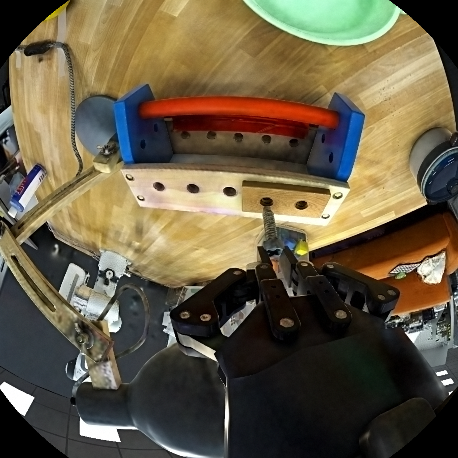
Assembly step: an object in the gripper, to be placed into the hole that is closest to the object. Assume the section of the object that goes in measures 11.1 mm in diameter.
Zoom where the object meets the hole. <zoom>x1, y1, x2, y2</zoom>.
<zoom>210, 150, 310, 250</zoom>
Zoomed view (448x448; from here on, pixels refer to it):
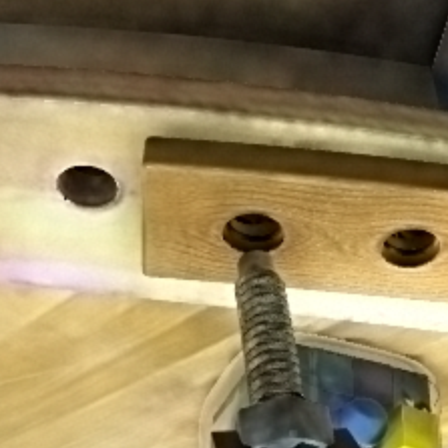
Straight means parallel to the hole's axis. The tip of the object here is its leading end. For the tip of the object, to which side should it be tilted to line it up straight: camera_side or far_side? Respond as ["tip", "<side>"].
["tip", "camera_side"]
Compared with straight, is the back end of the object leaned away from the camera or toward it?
Toward the camera
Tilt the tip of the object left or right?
Right
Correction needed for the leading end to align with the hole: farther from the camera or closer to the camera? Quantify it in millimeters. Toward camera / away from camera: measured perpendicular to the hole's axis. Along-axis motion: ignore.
Closer, 5 mm
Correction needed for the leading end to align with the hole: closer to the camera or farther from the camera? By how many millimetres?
Closer, 5 mm
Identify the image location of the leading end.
[255, 260]
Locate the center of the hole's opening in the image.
[253, 234]
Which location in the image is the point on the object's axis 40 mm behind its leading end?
[278, 412]
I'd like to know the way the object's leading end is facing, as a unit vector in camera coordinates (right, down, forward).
[0.00, -0.82, 0.57]
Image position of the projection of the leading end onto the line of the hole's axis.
[253, 245]
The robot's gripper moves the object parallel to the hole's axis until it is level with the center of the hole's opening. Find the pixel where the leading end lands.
[255, 249]
